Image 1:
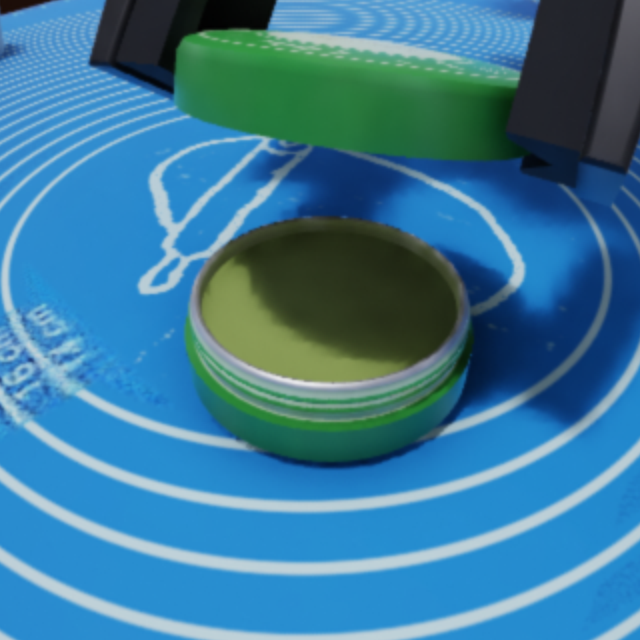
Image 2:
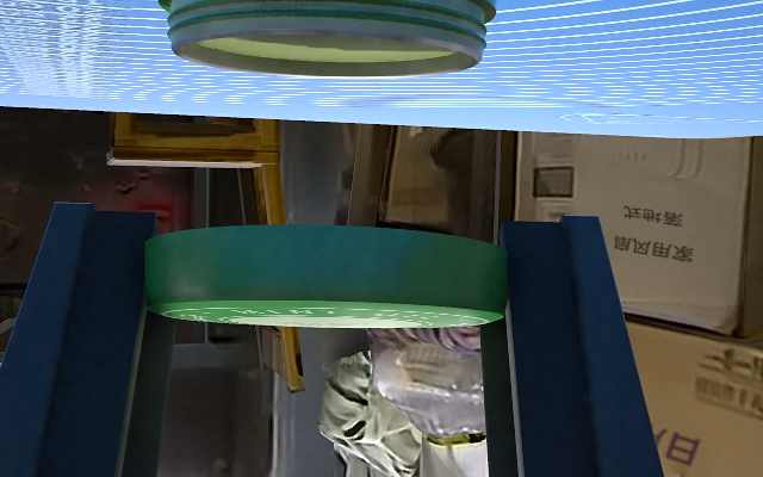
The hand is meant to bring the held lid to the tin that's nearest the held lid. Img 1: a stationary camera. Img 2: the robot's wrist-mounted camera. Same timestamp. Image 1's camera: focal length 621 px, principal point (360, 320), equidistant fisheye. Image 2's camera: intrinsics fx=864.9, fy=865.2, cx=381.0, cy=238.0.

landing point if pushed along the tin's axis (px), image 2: (332, 55)
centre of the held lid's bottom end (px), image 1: (355, 111)
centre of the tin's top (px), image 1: (330, 285)

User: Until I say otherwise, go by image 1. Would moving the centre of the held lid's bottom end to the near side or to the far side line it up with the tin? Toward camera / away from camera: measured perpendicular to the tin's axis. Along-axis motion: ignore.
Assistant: near side

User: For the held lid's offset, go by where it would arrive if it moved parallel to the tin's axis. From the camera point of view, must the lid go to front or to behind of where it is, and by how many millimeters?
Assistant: To front, 3.9 mm
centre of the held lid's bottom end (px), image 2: (328, 253)
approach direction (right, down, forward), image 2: [0.02, -1.00, -0.06]
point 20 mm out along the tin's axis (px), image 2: (325, 210)
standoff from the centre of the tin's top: 25.3 mm
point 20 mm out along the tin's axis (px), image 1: (333, 160)
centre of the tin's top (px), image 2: (328, 60)

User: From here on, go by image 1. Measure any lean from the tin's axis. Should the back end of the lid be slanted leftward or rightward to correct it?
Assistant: It should be slanted leftward.
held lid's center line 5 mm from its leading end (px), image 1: (361, 74)

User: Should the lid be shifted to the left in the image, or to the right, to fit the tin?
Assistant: It should be shifted to the left.

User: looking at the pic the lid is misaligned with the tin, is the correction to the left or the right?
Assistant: to the left
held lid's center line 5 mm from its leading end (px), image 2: (327, 291)
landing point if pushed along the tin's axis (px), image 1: (347, 270)
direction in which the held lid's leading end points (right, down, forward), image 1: [-0.13, 0.87, 0.48]

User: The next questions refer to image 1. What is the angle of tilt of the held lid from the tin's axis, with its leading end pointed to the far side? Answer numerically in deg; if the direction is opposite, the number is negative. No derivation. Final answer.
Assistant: -11

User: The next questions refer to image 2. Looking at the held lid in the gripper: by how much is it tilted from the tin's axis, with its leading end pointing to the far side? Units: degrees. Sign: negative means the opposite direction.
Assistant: 12
